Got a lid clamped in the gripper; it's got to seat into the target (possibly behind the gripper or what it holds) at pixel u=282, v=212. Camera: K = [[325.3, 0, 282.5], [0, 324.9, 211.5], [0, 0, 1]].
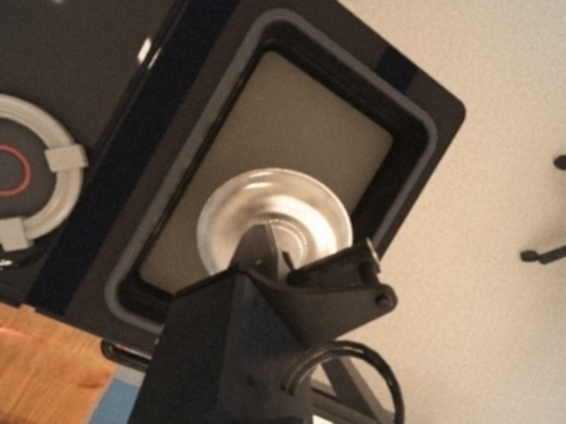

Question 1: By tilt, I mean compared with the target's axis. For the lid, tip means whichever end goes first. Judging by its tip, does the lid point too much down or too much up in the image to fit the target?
up

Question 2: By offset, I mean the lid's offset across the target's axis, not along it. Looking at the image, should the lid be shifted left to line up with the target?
No

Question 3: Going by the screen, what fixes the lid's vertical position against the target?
Bring it higher

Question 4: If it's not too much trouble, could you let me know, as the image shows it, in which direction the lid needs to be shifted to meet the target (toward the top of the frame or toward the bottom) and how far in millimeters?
Toward the top of the frame, 15.6 mm

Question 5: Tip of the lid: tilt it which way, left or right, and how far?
12° to the left

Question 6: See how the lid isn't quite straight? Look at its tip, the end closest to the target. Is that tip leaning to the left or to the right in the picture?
Right
